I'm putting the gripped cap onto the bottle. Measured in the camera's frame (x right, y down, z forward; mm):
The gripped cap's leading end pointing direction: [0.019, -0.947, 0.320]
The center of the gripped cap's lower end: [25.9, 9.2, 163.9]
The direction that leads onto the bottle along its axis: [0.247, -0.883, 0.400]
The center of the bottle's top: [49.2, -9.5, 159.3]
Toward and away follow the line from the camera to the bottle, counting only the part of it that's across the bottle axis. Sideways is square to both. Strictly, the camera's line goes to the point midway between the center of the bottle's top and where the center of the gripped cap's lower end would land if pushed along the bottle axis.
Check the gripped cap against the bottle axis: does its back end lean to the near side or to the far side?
Far side
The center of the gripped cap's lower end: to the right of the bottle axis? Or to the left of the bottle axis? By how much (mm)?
Left, 20.2 mm
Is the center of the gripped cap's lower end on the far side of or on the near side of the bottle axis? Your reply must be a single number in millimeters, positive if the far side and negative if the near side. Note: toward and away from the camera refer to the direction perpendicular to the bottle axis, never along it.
9.3
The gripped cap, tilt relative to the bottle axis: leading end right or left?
Left
